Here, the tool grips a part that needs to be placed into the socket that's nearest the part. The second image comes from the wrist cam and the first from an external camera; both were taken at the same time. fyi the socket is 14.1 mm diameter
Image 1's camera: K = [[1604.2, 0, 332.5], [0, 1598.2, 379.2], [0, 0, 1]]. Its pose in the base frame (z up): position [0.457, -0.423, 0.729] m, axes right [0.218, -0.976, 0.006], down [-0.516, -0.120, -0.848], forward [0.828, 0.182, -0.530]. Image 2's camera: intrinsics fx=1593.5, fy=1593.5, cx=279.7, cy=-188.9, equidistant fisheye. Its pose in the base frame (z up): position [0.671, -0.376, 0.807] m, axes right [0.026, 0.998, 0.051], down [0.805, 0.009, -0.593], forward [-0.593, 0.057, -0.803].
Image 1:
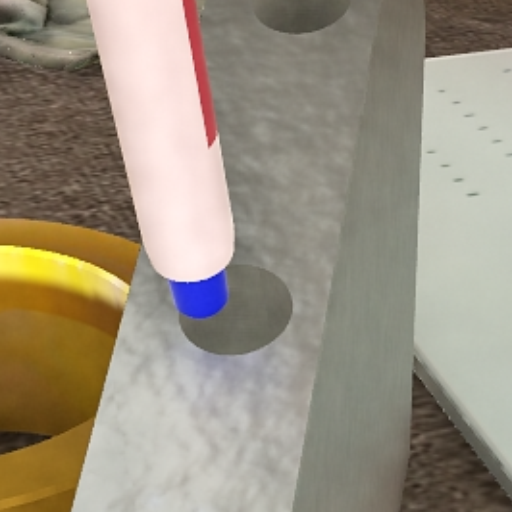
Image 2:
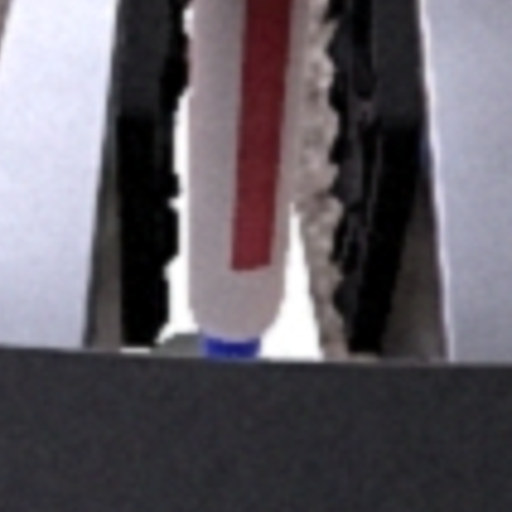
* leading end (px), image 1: [202, 301]
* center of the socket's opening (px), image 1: [235, 309]
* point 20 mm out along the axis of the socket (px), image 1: [211, 200]
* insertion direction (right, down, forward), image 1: [0.09, 0.58, 0.81]
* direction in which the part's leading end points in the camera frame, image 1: [0.08, 0.65, 0.76]
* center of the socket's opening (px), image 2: [200, 376]
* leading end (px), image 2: [231, 351]
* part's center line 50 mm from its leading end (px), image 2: [250, 26]
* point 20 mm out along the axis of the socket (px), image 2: [202, 255]
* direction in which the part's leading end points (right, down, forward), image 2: [-0.05, 0.81, 0.58]
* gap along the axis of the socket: 2.8 mm
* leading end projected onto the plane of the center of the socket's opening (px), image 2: [231, 366]
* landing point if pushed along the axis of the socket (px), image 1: [205, 315]
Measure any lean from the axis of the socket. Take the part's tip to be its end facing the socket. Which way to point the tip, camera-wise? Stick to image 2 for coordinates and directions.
Toward the camera.
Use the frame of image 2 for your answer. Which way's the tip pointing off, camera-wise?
Away from the camera.
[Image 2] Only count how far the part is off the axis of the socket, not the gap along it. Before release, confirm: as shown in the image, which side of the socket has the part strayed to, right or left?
Right
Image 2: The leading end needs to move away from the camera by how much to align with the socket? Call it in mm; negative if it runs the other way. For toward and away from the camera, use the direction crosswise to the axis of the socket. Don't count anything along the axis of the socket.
-1.6
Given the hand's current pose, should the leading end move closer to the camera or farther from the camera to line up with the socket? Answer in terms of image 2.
closer
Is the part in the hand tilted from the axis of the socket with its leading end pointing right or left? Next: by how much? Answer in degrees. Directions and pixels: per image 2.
left, 1°
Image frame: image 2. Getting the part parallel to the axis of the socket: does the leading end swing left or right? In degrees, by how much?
right, 1°
